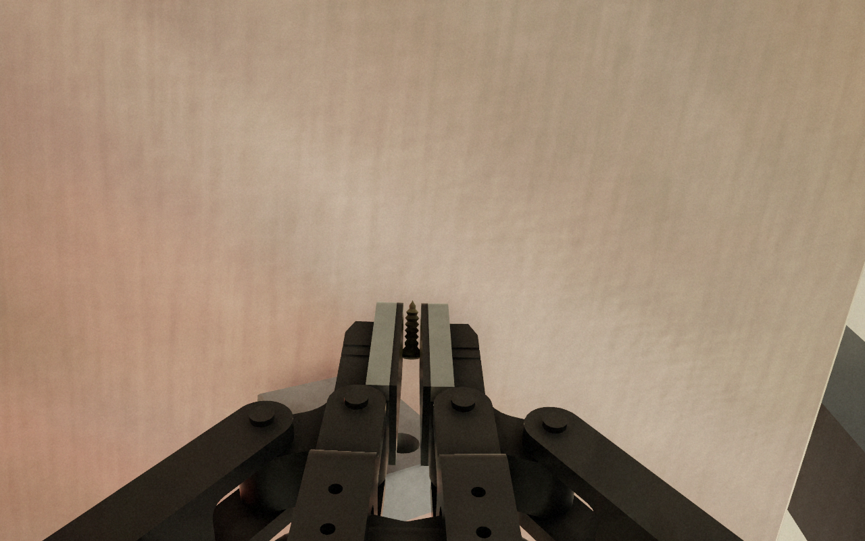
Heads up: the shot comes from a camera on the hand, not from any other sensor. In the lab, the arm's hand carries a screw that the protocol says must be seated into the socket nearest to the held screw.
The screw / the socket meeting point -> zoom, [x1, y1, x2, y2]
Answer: [300, 290, 510, 500]
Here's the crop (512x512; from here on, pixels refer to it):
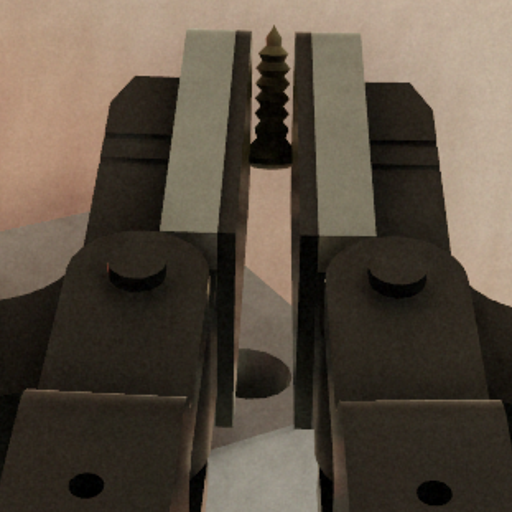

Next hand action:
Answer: Swing the screw's back end 4 degrees right and 15 degrees to the near side, pivoting on its leading end. Shift the screw 2 mm to the near side. Then guide it straight in.
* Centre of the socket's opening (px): (246, 373)
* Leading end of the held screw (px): (270, 166)
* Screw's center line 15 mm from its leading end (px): (274, 24)
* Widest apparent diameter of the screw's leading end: 59 px
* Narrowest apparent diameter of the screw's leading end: 12 px
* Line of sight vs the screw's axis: 78 degrees
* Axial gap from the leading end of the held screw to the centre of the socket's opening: 24 mm
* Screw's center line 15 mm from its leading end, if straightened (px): (284, 35)
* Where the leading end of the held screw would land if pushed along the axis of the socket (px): (249, 363)
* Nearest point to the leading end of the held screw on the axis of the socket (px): (267, 175)
